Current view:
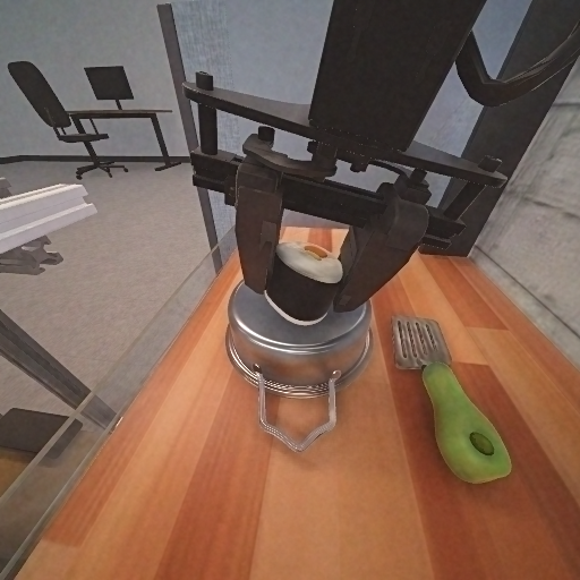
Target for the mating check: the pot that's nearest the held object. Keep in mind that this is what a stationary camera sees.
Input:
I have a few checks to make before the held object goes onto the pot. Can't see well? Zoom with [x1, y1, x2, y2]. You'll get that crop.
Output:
[130, 250, 430, 550]
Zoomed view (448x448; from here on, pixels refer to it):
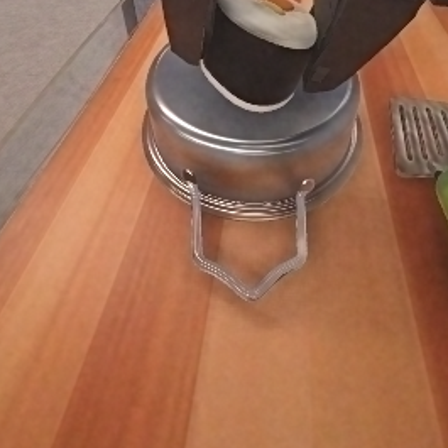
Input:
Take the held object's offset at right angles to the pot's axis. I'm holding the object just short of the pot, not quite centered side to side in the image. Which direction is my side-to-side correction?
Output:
Rightward.
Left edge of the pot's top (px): [151, 63]
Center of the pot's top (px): [251, 64]
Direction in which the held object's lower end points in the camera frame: [-0.24, 0.79, 0.56]
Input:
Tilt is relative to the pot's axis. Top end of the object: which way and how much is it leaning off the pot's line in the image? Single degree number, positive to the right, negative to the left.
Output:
14°
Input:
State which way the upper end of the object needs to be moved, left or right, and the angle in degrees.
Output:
Left, 14 degrees
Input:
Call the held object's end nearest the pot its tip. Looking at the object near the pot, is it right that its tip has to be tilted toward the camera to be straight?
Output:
No
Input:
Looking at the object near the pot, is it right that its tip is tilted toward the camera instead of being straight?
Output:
Yes
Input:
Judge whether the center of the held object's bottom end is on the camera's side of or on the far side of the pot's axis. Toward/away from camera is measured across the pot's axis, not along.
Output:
Camera's side
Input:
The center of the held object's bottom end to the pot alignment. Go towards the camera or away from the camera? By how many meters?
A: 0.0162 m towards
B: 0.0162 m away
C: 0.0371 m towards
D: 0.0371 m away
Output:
B
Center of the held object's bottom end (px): [248, 73]
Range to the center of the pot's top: 13.4 cm
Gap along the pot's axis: 0.0089 m
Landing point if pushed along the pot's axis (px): [248, 92]
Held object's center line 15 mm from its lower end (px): [260, 38]
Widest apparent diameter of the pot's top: 208 px
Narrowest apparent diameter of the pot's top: 134 px
